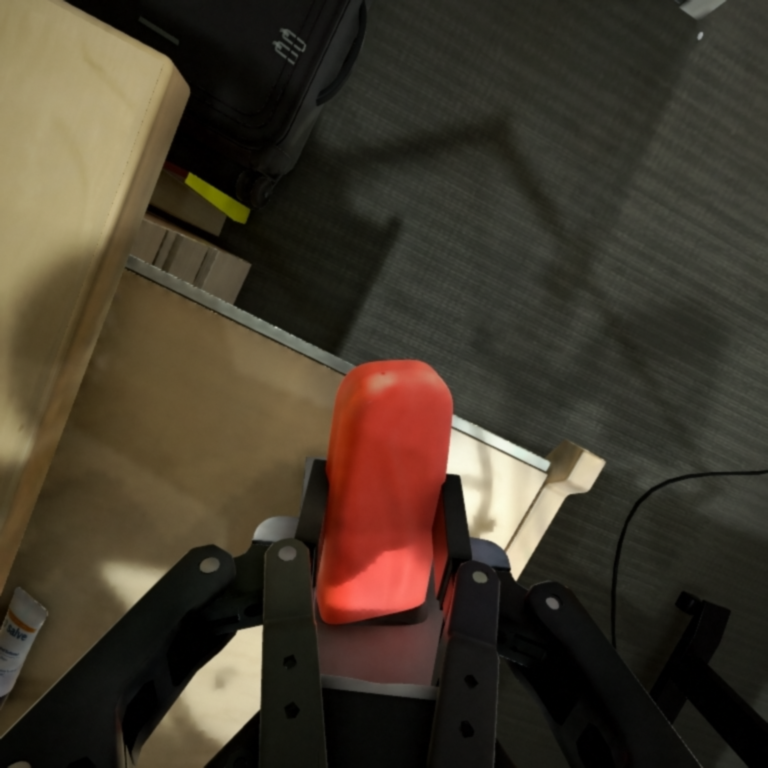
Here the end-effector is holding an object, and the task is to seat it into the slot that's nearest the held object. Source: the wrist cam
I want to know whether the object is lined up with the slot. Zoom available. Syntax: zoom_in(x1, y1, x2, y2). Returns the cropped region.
zoom_in(150, 330, 540, 720)
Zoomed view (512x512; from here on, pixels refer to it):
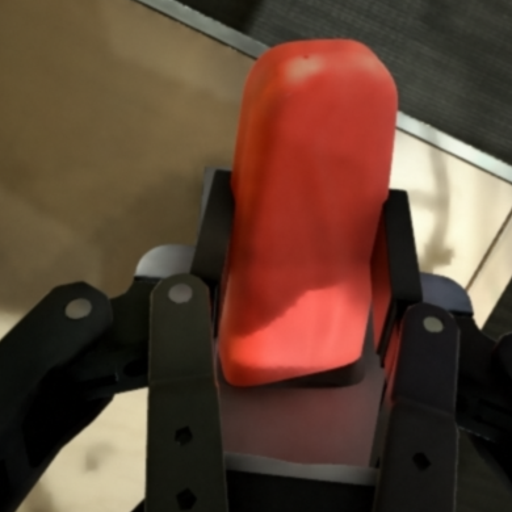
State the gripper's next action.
Twist the object 13° clockwise, as seen from its back end. Then guide it straight in.
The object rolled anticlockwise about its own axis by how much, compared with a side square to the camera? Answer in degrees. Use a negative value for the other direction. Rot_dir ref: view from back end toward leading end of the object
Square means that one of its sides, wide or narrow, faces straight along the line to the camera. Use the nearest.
22
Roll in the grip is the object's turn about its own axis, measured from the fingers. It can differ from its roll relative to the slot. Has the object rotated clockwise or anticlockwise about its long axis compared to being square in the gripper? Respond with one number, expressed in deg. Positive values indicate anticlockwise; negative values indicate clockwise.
19
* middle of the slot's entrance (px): [290, 354]
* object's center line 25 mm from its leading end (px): [297, 293]
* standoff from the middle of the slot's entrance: 2.8 mm
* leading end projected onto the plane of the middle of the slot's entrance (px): [289, 355]
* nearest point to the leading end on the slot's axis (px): [291, 349]
